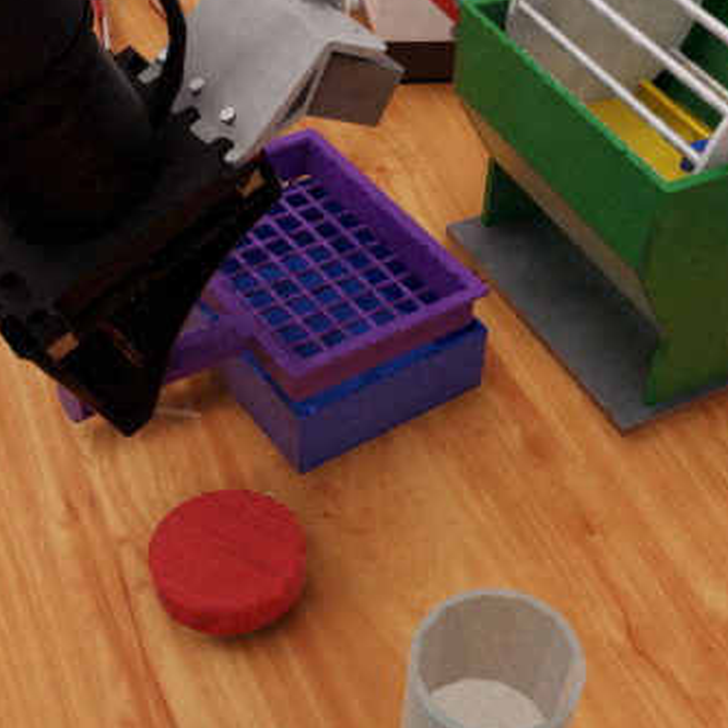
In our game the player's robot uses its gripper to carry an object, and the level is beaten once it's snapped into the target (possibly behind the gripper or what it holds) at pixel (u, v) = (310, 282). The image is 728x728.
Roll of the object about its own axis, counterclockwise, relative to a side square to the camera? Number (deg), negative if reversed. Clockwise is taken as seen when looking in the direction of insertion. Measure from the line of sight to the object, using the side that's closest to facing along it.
+34
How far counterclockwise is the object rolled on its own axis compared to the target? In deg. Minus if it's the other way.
0
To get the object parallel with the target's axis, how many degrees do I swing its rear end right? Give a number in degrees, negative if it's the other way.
-1
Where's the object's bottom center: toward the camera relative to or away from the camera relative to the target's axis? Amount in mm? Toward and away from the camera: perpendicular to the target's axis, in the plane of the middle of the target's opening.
6 mm toward
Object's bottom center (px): [303, 275]
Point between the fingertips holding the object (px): [137, 390]
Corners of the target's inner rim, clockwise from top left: [143, 237], [318, 176], [481, 327], [300, 412]
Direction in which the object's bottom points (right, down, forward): [-0.15, 0.65, 0.75]
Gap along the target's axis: 9 mm
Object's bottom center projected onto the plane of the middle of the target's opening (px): [303, 290]
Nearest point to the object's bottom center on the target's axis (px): [310, 267]
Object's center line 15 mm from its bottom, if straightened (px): [302, 250]
